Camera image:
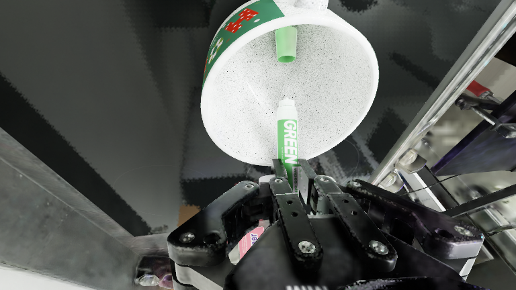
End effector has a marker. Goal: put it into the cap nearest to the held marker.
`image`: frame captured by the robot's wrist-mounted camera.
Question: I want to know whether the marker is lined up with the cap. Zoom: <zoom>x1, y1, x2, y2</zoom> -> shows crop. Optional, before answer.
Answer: <zoom>230, 40, 360, 170</zoom>
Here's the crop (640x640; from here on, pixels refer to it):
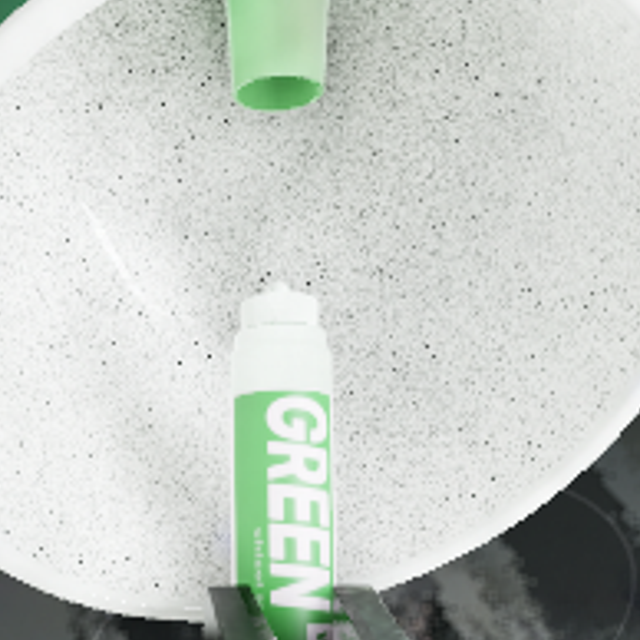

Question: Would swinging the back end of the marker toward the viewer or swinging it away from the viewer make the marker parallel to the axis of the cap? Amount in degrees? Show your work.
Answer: If it were straight, the marker would be seen about 77° from end-on
It's seen about 72° from end-on
Its back end leans 77 - 72 = 5° toward the viewer, so its leading end points away from the viewer
So: 5 degrees away

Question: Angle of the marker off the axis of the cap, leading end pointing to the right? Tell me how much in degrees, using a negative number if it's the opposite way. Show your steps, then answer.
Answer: Leading end at x=278, y=283
50 mm back along its center line: x=283, y=564
If it were straight, that would be at x=279, y=564
The difference has a component of 3.2 px to the right
At about 5.71 px/mm, that's 3.2 / 5.71 = 0.6 mm
Its back end leans asin(0.6 / 50) = 1° that way, so its leading end points to the left
So: -1

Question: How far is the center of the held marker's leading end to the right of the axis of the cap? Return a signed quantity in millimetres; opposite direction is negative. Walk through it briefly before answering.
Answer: Leading end at x=278, y=283, cap at x=277, y=93
Gap along the axis ≈ 31.7 mm
Pushed straight in, it lands at x=277, y=104
Its miss has a component of 0.3 px to the right
Scale that way ≈ 5.74 px/mm
Offset = 0.3 / 5.74 = 0.1 mm
So: 0.1
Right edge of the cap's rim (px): x=319, y=91
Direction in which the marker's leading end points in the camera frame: [0.00, -1.00, 0.08]
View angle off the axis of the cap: 68 degrees
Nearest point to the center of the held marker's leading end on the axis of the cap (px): x=278, y=276
